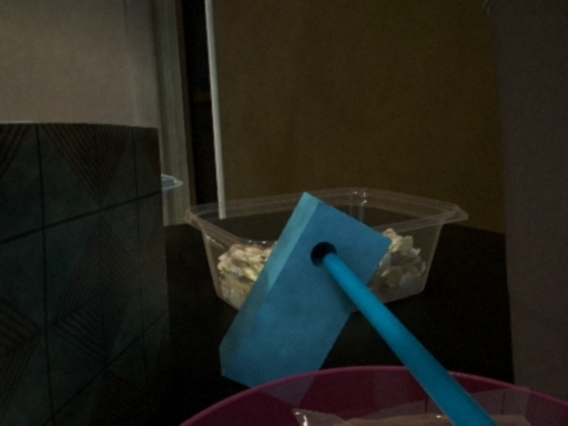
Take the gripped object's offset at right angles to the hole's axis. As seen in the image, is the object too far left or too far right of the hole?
Too far right

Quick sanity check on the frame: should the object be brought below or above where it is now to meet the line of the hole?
Above

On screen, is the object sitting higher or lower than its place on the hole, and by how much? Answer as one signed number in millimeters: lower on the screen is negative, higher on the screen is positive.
-2 mm

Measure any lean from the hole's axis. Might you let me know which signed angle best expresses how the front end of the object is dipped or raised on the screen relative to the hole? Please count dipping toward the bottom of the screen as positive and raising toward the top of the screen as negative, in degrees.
-3°

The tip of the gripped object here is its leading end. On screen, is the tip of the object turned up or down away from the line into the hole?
up

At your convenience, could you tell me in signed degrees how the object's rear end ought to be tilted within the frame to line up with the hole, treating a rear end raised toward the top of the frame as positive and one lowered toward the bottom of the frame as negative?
+3°
